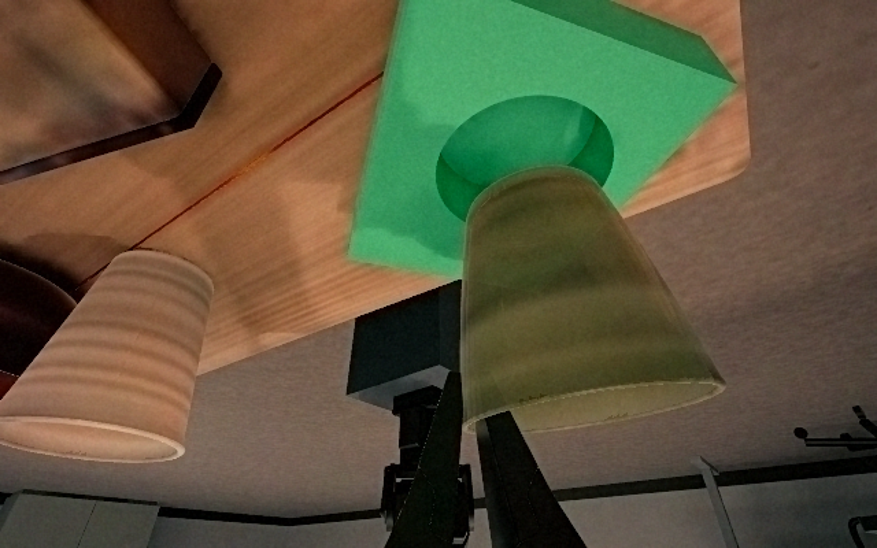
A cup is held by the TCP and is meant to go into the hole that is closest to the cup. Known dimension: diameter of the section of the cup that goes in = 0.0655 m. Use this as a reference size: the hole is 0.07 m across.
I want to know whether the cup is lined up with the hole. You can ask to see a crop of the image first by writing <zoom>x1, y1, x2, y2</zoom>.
<zoom>240, 0, 730, 490</zoom>
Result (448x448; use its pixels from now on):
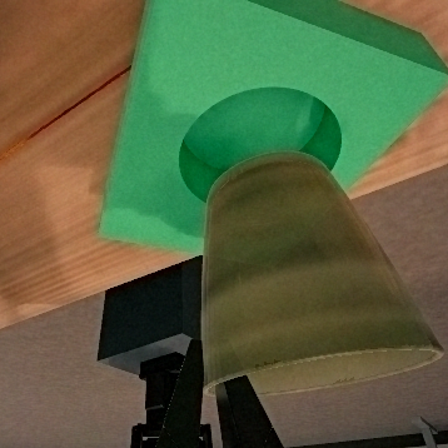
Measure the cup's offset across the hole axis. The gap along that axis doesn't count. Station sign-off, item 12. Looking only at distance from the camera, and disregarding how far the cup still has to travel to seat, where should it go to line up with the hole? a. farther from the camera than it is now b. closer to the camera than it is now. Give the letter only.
b
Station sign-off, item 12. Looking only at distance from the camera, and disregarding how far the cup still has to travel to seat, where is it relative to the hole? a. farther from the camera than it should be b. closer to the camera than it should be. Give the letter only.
a
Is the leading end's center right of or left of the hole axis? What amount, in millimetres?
Right, 1.0 mm
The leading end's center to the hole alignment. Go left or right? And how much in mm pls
Left, 1.0 mm
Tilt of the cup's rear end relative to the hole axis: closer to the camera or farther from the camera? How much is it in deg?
Farther, 9°
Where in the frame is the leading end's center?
[265, 190]
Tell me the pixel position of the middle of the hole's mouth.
[258, 160]
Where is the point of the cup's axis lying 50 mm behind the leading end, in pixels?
[292, 293]
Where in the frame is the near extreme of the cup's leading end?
[259, 152]
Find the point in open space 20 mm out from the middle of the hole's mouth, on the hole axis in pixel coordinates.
[263, 193]
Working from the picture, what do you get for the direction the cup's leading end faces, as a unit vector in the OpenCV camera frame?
[-0.11, -0.88, 0.46]
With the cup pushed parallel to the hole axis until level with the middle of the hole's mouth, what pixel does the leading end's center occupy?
[263, 177]
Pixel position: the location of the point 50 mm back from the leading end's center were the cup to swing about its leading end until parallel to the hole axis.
[283, 286]
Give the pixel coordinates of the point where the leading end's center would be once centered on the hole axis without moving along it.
[260, 173]
